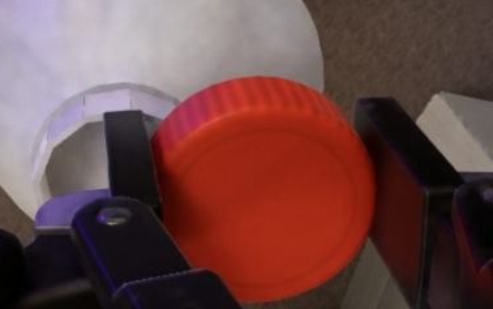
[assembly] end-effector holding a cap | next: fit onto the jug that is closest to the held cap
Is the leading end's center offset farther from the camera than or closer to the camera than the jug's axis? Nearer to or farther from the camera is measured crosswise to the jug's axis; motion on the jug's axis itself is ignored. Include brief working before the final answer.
Leading end at (249, 172), jug at (121, 189)
Gap along the axis ≈ 4.5 mm
Pushed straight on, it lands at (245, 160)
Its miss has a component of 10.4 px closer to the camera
Scale that way ≈ 4.59 px/mm
Offset = 10.4 / 4.59 = 2.3 mm
Answer: Closer
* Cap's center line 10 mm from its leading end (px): (259, 201)
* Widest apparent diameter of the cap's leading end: 221 px
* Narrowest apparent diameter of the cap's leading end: 187 px
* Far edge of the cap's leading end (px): (261, 261)
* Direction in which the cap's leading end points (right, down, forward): [0.00, -0.40, 0.92]
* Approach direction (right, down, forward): [0.02, -0.40, 0.92]
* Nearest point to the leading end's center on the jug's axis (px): (122, 202)
